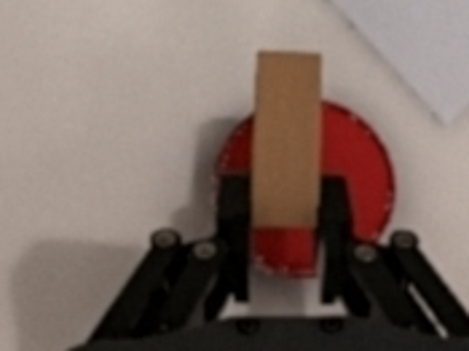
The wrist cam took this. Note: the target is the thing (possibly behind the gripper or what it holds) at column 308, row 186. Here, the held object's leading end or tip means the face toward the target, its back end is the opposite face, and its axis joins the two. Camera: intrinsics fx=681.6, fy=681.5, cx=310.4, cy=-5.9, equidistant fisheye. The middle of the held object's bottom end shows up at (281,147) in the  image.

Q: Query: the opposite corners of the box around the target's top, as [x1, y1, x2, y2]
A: [215, 97, 396, 276]

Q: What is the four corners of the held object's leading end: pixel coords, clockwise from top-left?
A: (255,71), (312,73), (308,224), (250,223)

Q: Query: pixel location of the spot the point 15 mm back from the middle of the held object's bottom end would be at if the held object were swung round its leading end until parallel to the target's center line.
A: (289,139)

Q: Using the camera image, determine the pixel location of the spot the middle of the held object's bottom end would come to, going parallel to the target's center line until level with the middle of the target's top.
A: (267,162)

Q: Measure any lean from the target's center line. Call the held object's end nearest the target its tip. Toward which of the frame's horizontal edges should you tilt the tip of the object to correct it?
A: Toward the bottom edge

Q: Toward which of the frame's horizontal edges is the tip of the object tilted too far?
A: Toward the top edge

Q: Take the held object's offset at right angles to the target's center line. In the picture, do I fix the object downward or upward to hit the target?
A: Fix it downward in the picture.

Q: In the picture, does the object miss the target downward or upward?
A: It misses upward in the picture.

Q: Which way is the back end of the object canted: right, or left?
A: It's canted left.

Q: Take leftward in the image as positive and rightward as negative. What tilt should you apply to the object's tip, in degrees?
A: 5°

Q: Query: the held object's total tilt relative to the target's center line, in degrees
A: 6°

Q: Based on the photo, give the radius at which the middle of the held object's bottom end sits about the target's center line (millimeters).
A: 16.3 mm
